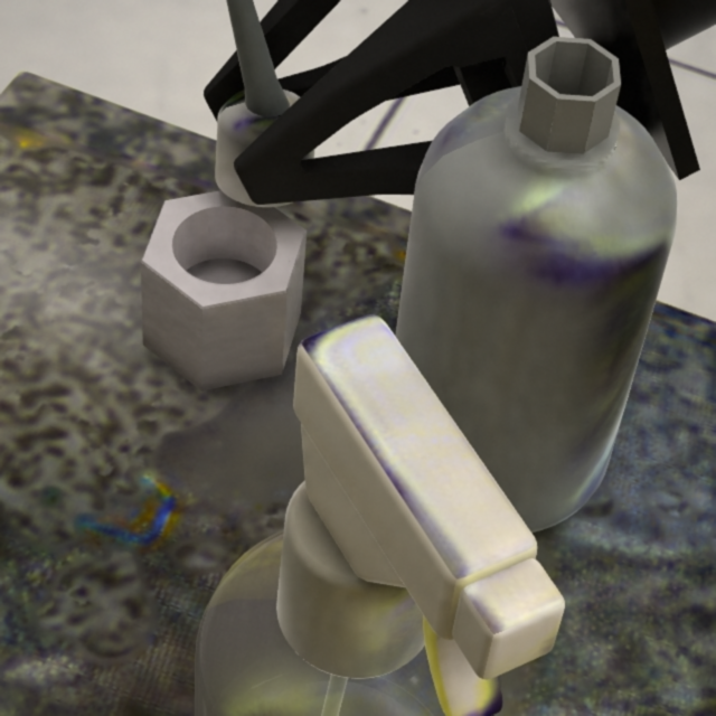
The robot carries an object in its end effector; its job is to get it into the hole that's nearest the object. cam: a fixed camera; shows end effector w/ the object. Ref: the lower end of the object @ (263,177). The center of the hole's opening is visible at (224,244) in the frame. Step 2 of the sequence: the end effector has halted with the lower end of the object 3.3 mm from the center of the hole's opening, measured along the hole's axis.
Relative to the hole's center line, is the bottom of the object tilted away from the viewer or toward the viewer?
Toward
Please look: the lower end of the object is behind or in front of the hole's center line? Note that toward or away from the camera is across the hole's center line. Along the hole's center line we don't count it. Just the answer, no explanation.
Behind
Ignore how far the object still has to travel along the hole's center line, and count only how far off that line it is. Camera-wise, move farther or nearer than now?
Nearer
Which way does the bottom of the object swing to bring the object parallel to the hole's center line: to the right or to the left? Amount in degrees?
Right, 1.4°
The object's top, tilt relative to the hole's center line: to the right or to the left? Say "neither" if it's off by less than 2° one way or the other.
neither
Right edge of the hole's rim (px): (277,246)
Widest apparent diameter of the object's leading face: 97 px
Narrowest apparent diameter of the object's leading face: 58 px
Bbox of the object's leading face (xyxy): [214, 148, 312, 207]
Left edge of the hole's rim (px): (172,242)
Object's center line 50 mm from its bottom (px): (275,10)
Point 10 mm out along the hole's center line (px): (225,217)
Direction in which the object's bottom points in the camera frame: [-0.09, 0.74, 0.66]
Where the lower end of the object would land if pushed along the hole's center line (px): (263,186)
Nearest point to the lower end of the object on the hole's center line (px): (224,235)
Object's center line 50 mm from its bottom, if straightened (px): (270,30)
